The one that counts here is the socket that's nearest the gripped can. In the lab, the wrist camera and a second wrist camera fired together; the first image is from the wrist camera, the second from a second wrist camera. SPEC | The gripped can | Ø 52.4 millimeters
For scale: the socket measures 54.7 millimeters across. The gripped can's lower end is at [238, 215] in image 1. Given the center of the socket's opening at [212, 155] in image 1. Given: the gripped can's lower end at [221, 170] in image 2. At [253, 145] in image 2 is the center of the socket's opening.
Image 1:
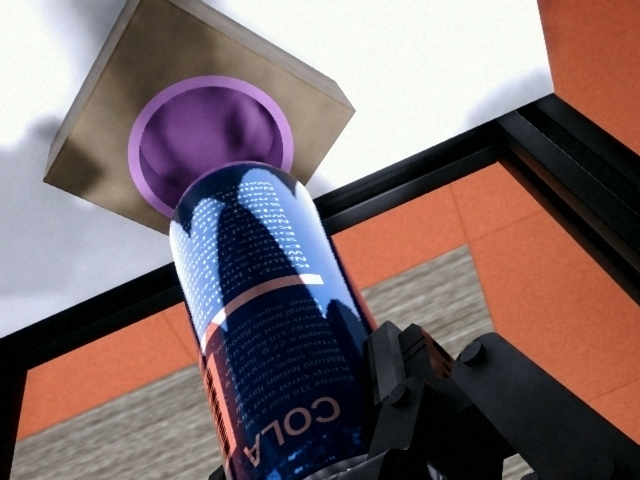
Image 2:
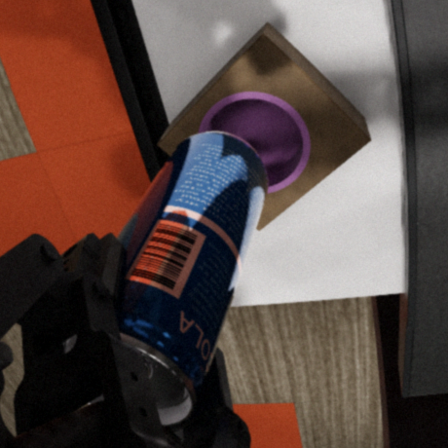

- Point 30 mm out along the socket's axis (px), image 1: [220, 191]
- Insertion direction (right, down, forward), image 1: [-0.21, -0.51, 0.83]
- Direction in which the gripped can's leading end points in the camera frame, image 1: [-0.29, -0.57, 0.77]
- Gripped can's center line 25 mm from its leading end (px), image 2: [208, 197]
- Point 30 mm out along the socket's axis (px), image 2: [247, 170]
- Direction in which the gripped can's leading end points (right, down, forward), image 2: [0.27, -0.63, 0.73]
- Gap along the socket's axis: 24.2 mm
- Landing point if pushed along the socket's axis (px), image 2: [227, 150]
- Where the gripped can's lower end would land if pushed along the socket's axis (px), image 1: [231, 185]
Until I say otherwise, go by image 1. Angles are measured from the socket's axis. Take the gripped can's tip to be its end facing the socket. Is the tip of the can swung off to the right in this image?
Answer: No.
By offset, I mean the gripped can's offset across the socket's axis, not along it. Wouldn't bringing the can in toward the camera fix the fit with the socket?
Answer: Yes
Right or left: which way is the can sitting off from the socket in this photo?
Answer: right
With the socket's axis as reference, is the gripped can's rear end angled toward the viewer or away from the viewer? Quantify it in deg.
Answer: 6° away
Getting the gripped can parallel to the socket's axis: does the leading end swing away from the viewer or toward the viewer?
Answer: Away
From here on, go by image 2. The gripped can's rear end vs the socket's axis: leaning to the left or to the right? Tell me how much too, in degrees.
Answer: 5° left
